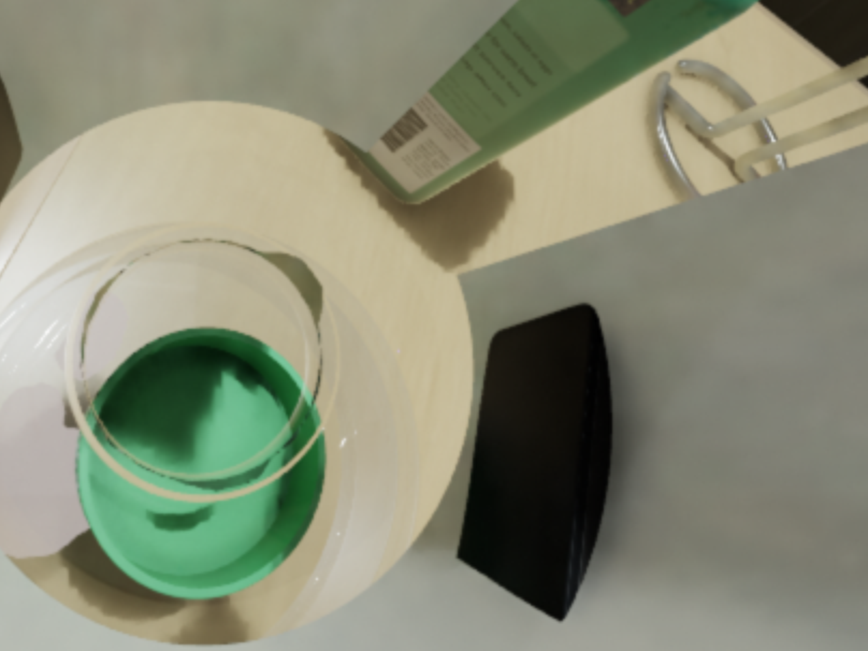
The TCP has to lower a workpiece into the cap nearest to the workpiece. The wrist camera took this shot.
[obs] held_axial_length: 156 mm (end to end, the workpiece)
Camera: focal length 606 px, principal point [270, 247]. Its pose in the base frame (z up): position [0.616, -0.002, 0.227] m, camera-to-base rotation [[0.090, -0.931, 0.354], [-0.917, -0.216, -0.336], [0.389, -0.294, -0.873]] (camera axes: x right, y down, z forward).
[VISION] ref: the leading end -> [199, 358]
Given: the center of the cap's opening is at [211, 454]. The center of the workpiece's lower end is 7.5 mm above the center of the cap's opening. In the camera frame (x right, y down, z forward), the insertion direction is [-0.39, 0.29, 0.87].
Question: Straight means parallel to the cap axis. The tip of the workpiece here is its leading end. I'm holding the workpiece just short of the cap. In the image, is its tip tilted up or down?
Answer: Up
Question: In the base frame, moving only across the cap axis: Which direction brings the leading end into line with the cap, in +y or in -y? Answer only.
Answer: -y
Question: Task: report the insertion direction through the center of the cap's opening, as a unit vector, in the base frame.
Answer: [0.00, 0.00, -1.00]
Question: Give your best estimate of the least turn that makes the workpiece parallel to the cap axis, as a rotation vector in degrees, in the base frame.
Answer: [11, 8, 0]
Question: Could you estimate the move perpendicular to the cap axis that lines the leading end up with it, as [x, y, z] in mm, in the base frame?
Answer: [-20.2, -7.9, 0.0]
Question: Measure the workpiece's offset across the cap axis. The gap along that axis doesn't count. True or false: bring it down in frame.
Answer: True
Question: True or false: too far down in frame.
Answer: False
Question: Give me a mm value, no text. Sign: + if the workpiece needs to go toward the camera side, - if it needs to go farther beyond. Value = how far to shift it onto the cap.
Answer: -1
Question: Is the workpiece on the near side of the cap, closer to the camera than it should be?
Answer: Yes
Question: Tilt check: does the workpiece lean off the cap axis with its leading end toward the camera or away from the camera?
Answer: away
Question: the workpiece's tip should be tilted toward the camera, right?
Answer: yes
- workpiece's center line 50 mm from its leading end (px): [229, 348]
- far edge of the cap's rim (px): [314, 427]
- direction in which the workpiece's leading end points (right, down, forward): [-0.20, 0.20, 0.96]
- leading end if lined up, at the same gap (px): [221, 454]
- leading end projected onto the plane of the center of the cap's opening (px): [190, 362]
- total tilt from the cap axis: 13°
